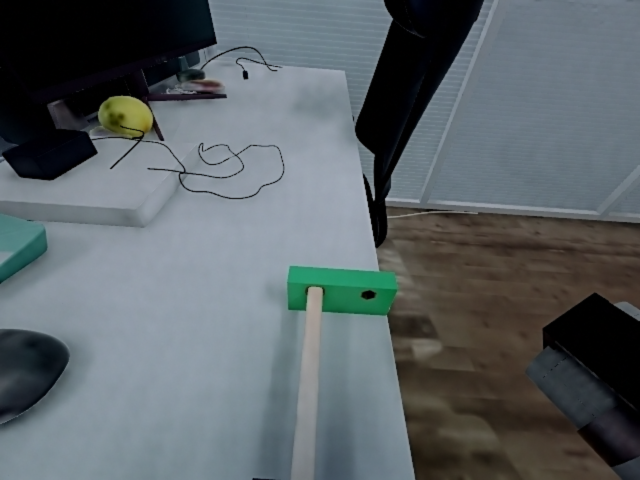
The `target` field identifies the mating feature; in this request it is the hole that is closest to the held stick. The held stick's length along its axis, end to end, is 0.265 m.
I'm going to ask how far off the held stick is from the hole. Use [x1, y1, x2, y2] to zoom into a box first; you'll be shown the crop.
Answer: [280, 250, 380, 350]
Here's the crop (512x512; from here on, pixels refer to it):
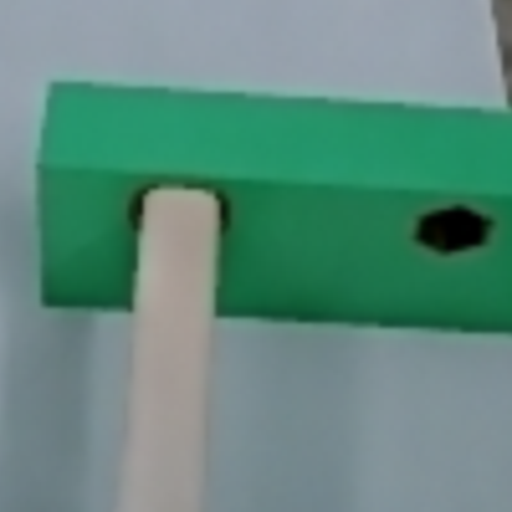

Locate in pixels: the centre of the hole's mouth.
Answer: (179, 213)

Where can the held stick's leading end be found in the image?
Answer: (181, 208)

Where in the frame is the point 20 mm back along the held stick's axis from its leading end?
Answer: (174, 308)

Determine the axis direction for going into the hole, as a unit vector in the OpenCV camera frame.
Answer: [0.03, -0.68, 0.74]

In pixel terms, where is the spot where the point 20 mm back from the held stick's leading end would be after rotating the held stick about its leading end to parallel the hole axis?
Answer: (175, 308)

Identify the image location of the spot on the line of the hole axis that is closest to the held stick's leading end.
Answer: (179, 216)

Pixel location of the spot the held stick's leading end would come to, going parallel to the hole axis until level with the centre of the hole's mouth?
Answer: (181, 204)

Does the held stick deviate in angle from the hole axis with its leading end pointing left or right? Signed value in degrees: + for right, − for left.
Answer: +0.8

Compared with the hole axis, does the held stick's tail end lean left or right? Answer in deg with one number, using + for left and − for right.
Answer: +0.8
